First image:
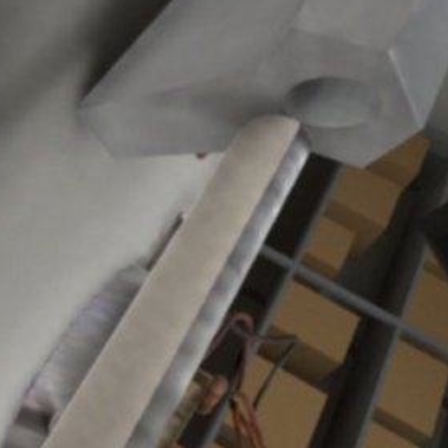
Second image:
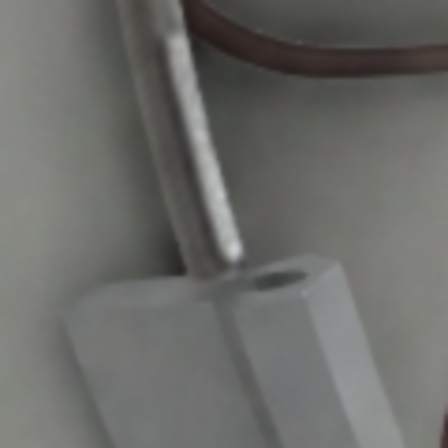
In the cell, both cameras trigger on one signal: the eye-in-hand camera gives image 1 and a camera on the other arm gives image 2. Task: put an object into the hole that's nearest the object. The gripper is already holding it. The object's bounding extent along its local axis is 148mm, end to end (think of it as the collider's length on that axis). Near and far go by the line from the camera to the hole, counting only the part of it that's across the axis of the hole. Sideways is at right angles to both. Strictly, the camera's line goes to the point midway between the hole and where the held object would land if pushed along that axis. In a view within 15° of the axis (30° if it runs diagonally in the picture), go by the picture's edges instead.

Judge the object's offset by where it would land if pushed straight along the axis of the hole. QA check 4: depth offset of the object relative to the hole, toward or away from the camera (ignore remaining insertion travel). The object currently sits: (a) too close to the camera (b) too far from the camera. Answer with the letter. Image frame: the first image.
b

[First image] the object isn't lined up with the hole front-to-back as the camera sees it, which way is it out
back, away from the camera

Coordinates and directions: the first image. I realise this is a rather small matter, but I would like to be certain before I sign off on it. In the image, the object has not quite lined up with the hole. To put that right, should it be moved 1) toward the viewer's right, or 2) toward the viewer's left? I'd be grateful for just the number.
1
